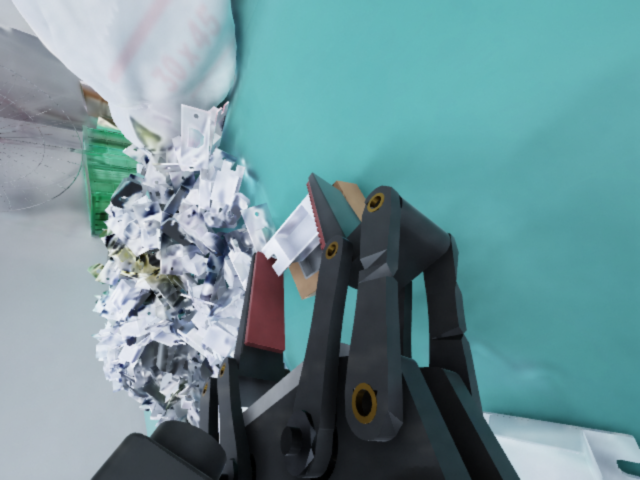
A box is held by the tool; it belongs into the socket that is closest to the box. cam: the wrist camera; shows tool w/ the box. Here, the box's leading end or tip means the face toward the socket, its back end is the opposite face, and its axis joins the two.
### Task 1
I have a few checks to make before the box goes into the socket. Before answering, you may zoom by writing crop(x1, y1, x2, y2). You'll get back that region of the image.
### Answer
crop(260, 140, 430, 310)
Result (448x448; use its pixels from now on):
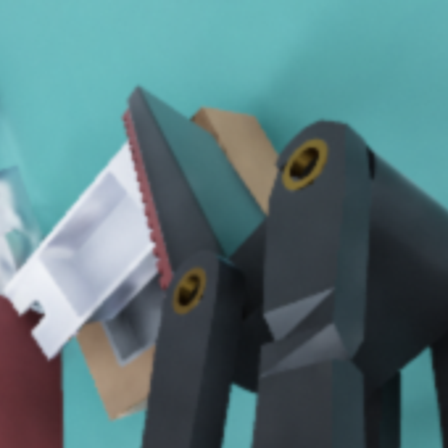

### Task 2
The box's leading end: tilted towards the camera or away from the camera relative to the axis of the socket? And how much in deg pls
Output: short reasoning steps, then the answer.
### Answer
If it were straight, the box would be seen about 47° from end-on
It's seen about 34° from end-on
Its back end leans 47 - 34 = 13° towards the camera, so its leading end points away from the camera
=> 13° away

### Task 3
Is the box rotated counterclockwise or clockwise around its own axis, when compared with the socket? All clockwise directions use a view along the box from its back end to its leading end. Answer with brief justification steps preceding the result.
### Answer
Across its leading end, its midline runs from (90, 289) to (166, 205)
Matched to the socket, that would run from (84, 279) to (172, 216)
So it's rolled about 12° counterclockwise
=> Counterclockwise

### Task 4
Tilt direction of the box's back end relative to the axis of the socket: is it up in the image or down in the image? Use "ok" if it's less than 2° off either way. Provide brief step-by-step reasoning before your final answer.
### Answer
Leading end at (126, 249)
10 mm back along its center line: (105, 246)
If it were straight, that would be at (98, 251)
The difference has a component of 3.4 px up in the image
At about 3.88 px/mm, that's 3.4 / 3.88 = 0.9 mm
Its back end leans asin(0.9 / 10) = 5° that way, so its leading end points down in the image
=> Up
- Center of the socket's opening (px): (139, 295)
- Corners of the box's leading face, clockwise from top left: (141, 175), (192, 237), (112, 320), (69, 259)
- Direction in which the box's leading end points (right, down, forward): [0.51, 0.04, 0.86]
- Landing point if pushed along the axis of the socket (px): (141, 247)
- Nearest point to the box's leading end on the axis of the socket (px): (125, 297)
